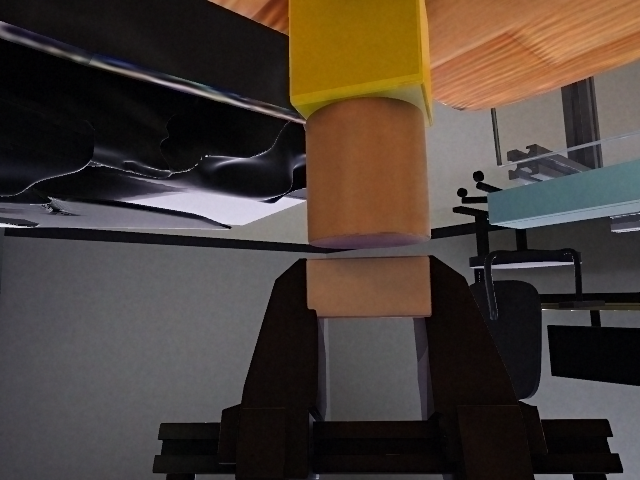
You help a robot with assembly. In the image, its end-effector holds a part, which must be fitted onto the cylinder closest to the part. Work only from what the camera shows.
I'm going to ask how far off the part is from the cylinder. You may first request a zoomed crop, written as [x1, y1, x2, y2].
[260, 140, 510, 390]
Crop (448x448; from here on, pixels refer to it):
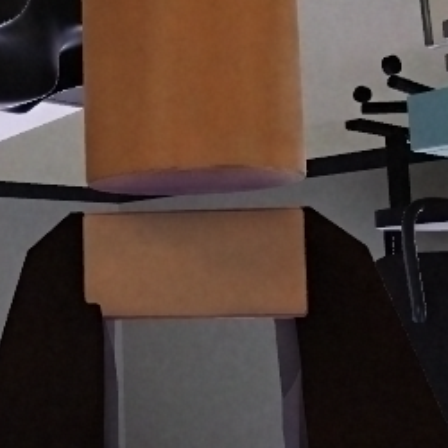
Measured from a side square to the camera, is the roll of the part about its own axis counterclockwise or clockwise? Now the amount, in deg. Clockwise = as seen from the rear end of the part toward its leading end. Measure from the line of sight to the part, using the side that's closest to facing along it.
0°
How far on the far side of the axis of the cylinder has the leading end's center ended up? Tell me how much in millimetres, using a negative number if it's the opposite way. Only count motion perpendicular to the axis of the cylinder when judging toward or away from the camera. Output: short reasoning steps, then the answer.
Leading end at [191, 221], cylinder at [194, 184]
Gap along the axis ≈ 3.7 mm
Pushed straight on, it lands at [190, 196]
Its miss has a component of 12.4 px away from the camera
Scale that way ≈ 0.75 px/mm
Offset = 12.4 / 0.75 = 16.5 mm
Final answer: 16.5
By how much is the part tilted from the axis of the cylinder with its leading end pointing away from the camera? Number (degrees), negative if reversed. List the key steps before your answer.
If it were straight, the part would be seen about 86° from end-on
It's seen about 83° from end-on
Its rear end leans 86 - 83 = 3° towards the camera, so its leading end points away from the camera
Final answer: 3
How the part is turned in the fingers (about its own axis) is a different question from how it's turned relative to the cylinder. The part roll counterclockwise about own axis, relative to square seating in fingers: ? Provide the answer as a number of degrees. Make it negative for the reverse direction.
2
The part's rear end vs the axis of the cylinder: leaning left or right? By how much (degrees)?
0°
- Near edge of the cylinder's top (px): [194, 169]
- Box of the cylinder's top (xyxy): [86, 169, 305, 195]
